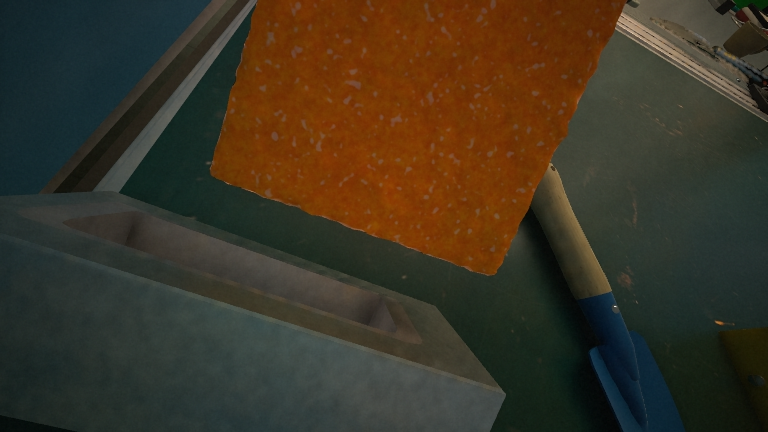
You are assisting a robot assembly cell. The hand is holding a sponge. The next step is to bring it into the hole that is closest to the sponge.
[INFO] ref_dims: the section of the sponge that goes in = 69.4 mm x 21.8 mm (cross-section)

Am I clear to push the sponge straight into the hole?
Not yet. Swing the sponge's tail end 2° to the right and 7° further from the camera, pivoting on its leading end. Roll it 2° anticlockwise, as seen from its tail end. Shift the sponge 19 mm to the left and 1 mm nearer to the camera. Then guide it straight in.
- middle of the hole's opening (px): (258, 268)
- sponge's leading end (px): (359, 223)
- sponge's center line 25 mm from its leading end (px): (396, 128)
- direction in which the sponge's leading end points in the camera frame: [-0.37, 0.92, 0.17]
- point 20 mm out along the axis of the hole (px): (288, 192)
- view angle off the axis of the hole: 71°
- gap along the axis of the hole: 19 mm
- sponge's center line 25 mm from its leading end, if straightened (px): (397, 131)
